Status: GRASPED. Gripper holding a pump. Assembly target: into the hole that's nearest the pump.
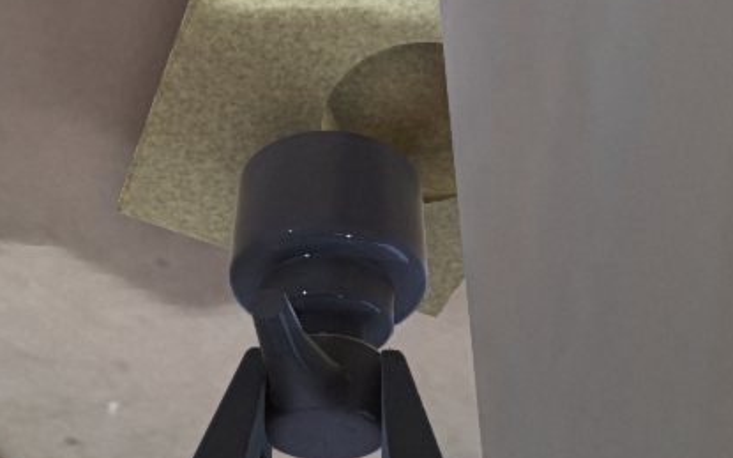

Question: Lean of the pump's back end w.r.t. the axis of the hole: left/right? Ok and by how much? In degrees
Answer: left, 1 degree
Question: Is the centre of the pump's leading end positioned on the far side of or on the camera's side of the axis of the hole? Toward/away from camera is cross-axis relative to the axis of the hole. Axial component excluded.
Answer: far side
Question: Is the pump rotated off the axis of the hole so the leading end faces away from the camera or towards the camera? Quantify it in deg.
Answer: towards, 12 degrees
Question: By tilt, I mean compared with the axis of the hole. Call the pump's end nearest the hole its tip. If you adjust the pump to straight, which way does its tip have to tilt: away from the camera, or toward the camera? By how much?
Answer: Away from the camera, 12 degrees
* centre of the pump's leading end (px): [329, 193]
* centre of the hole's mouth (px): [418, 128]
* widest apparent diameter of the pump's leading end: 183 px
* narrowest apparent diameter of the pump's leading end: 117 px
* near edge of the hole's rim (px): [417, 42]
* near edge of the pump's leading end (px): [322, 130]
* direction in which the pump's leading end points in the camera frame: [0.07, -0.74, 0.67]
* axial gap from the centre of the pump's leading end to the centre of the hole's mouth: 15.8 mm
